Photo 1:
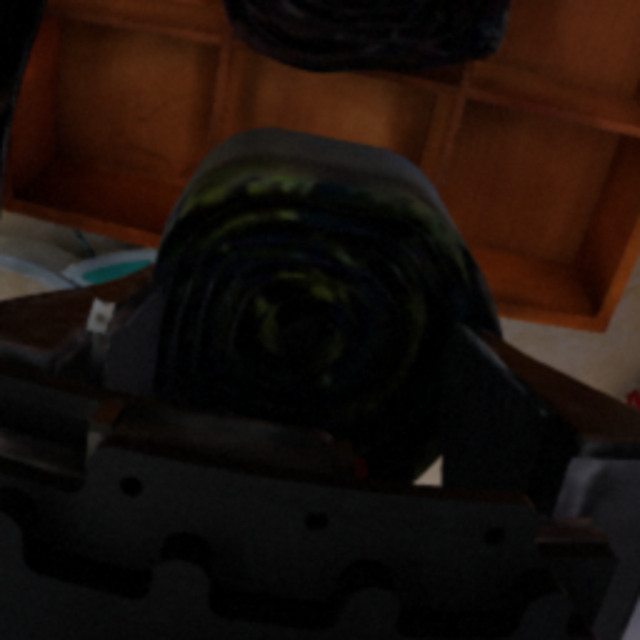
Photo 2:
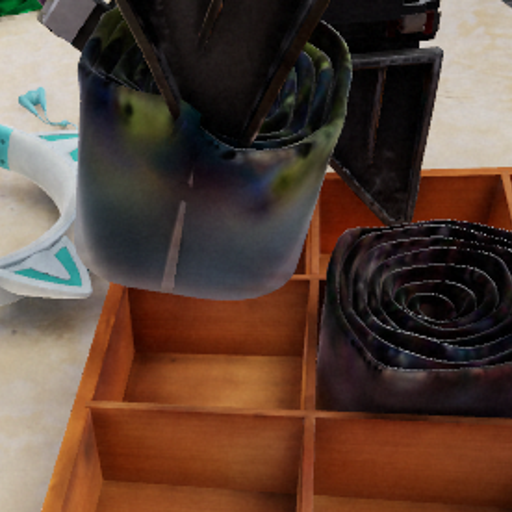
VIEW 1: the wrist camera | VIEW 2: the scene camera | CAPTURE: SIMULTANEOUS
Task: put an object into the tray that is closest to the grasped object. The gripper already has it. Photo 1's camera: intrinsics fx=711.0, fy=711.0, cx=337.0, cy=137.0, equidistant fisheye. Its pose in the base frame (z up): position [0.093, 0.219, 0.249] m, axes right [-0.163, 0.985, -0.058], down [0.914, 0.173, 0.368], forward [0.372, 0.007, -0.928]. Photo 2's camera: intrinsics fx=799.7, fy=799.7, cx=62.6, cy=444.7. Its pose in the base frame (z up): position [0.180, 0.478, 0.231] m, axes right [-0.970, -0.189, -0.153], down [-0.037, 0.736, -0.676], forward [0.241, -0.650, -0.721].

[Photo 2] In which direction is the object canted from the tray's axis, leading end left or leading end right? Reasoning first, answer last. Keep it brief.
Leading end at (188, 227)
30 mm back along its center line: (201, 154)
If it were straight, that would be at (185, 151)
The difference has a component of 16.5 px right
At about 3.0 px/mm, that's 16.5 / 3.0 = 5.5 mm
Its rear end leans asin(5.5 / 30) = 11° that way, so its leading end points left
Final answer: Left

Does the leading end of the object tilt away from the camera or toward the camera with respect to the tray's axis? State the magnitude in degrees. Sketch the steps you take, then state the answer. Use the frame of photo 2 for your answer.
Leading end at (188, 227)
30 mm back along its center line: (201, 154)
If it were straight, that would be at (185, 151)
The difference has a component of 3.2 px toward the camera
At about 1.45 px/mm, that's 3.2 / 1.45 = 2.2 mm
Its rear end leans asin(2.2 / 30) = 4° that way, so its leading end points away from the camera
Final answer: Away, 4°
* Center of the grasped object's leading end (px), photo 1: (310, 263)
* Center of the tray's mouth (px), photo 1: (323, 175)
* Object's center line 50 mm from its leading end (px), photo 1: (308, 338)
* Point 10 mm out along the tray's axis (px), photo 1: (320, 187)
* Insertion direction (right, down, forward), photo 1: [0.06, -0.37, 0.93]
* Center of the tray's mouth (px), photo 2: (205, 337)
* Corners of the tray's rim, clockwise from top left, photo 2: (124, 278), (310, 279), (306, 411), (90, 402)
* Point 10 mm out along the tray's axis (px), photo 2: (205, 318)
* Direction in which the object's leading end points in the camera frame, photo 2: [-0.02, 0.62, 0.79]
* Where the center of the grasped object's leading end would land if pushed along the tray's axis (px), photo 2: (193, 339)
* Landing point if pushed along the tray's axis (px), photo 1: (323, 187)
